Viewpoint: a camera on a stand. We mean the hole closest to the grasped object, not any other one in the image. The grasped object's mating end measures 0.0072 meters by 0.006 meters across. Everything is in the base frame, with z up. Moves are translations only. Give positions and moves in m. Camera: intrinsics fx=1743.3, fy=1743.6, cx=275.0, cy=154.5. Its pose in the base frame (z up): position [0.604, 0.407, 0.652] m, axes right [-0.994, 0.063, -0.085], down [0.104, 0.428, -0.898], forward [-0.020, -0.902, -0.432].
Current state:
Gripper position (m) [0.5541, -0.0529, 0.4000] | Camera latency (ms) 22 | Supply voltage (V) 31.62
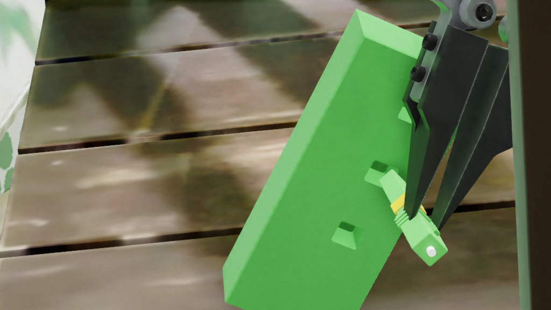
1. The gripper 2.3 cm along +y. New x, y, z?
[0.5541, -0.0299, 0.4000]
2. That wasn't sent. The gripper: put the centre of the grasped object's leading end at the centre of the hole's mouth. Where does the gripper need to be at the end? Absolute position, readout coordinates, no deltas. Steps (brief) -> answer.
Now at [0.5541, -0.0529, 0.4000]
Move by [0.0029, -0.0024, 0.0015]
x: 0.5541 + 0.0029 = 0.5570
y: -0.0529 - 0.0024 = -0.0553
z: 0.4000 + 0.0015 = 0.4015
So: [0.5570, -0.0553, 0.4015]
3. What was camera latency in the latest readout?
22 ms
